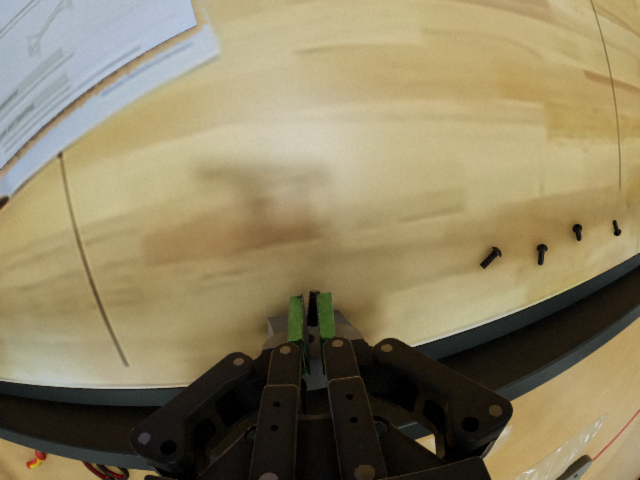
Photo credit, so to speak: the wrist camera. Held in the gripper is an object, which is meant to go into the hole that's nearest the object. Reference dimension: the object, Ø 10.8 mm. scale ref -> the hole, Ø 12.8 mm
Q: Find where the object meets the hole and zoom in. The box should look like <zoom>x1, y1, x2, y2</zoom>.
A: <zoom>260, 270, 380, 390</zoom>
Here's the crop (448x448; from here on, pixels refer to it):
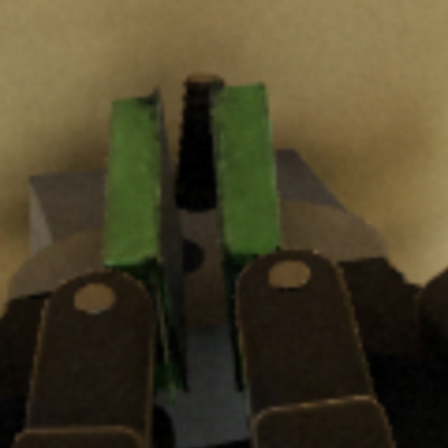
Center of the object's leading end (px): (194, 205)
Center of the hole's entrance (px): (164, 255)
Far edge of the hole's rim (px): (165, 234)
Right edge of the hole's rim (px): (205, 256)
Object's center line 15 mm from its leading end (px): (202, 107)
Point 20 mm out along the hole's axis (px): (167, 142)
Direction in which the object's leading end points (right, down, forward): [-0.08, 0.99, 0.11]
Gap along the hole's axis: 14 mm
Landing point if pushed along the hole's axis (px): (191, 282)
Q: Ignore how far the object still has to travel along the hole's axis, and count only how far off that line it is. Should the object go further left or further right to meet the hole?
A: left
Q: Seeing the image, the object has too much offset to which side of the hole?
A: The right
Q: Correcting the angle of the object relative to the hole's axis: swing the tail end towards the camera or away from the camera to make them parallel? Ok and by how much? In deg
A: Towards, 7.2°
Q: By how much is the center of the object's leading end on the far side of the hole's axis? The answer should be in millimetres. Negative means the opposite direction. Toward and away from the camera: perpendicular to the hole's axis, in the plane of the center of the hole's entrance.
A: -7
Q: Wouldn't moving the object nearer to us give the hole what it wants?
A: No
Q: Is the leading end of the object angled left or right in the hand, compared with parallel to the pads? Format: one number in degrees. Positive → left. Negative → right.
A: +9.8
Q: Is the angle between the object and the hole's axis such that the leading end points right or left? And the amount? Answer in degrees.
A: Left, 2.1°
